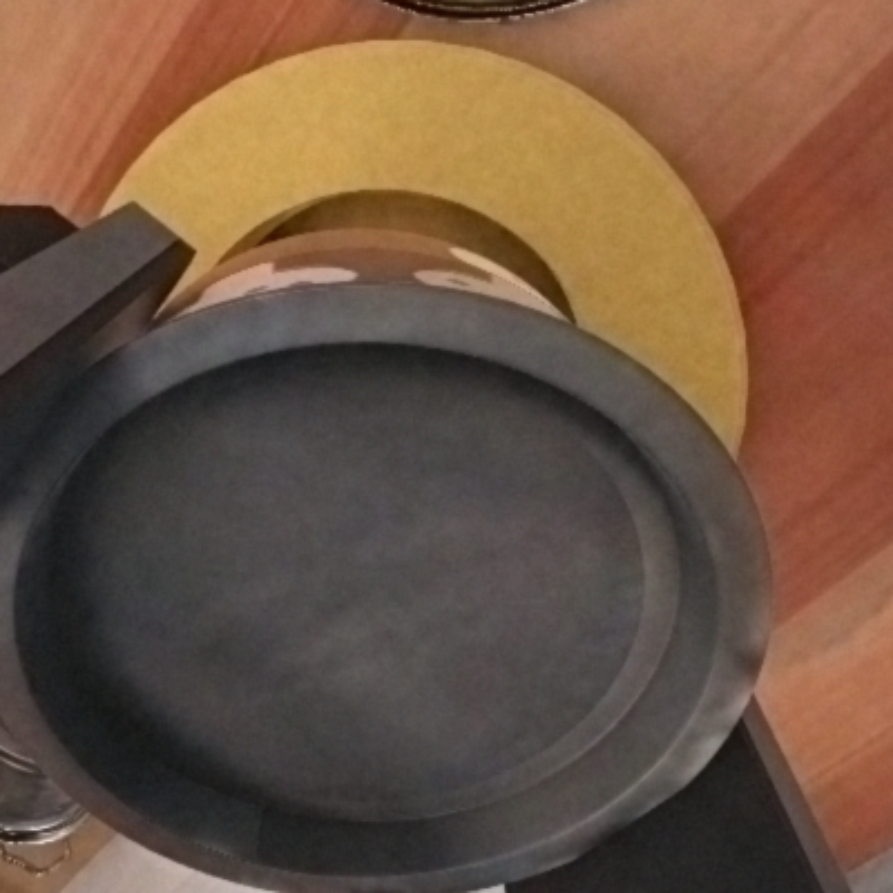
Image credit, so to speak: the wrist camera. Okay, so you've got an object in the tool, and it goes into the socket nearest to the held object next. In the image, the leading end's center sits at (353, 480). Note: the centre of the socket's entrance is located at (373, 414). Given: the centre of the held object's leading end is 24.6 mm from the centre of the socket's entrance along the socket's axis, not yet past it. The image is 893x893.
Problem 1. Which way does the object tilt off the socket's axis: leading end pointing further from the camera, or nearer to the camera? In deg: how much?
6° nearer

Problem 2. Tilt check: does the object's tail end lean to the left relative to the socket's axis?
No

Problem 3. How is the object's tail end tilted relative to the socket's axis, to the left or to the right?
Right

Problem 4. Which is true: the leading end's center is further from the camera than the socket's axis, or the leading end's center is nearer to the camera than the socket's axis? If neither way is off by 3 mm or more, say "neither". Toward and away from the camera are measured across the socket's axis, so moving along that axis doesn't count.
neither

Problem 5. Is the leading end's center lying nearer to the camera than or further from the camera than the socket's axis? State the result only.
Further

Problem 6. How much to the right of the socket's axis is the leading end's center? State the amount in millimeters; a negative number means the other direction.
1

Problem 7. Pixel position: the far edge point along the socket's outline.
(304, 587)

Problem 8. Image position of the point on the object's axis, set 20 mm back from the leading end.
(356, 586)

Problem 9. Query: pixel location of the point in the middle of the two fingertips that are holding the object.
(391, 482)

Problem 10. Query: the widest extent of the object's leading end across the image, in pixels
507

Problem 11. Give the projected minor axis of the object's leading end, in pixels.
437

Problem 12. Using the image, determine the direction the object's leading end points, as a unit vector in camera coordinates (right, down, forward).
[0.05, -0.45, 0.89]

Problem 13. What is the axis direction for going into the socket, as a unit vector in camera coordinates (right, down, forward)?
[0.21, -0.30, 0.93]

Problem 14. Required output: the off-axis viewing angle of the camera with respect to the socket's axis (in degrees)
18

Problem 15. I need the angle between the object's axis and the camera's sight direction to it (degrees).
31

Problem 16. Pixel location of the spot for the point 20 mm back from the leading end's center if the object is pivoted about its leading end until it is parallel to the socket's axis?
(324, 556)
